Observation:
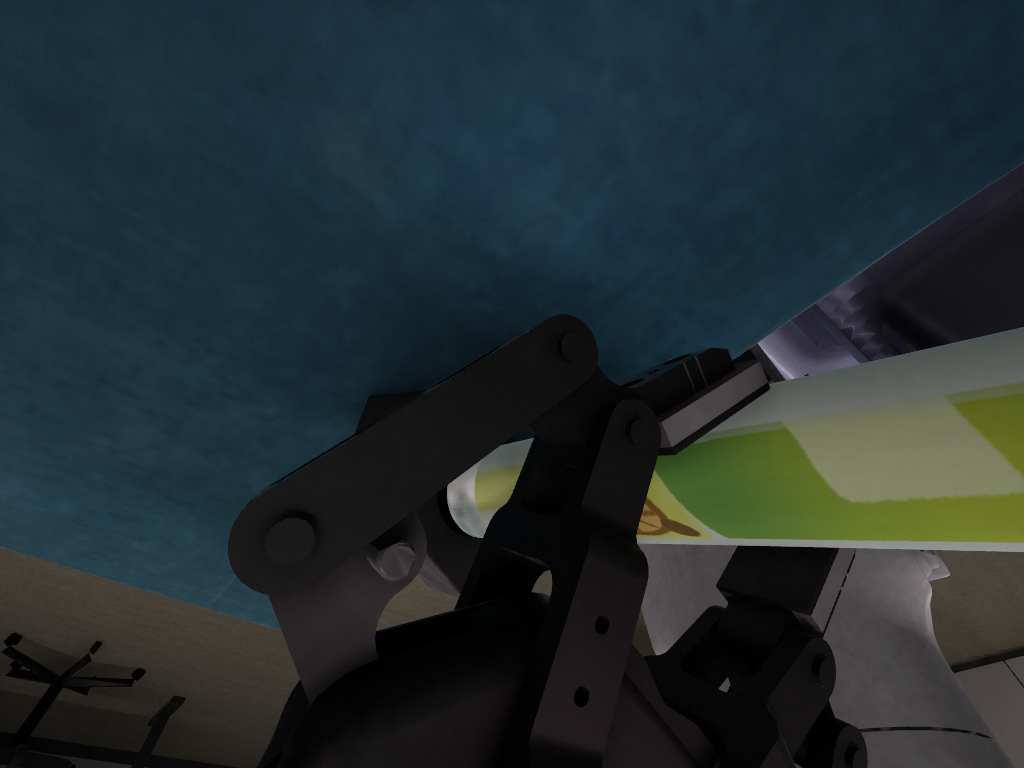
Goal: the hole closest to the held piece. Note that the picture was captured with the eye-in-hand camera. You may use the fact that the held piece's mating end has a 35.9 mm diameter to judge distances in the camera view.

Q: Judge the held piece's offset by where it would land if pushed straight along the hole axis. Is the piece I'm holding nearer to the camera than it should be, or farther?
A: It's nearer than it should be.
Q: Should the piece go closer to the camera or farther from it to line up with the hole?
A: Farther
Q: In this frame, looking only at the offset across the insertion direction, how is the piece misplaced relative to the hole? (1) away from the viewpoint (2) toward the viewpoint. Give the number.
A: 2
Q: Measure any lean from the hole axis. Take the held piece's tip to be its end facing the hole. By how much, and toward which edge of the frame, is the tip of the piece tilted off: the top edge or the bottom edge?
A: 3° toward the bottom edge
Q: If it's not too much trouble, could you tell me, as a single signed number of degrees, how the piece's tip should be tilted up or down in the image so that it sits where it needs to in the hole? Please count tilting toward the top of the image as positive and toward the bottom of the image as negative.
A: +3°
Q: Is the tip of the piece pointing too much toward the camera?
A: Yes
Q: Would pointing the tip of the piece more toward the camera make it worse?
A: Yes
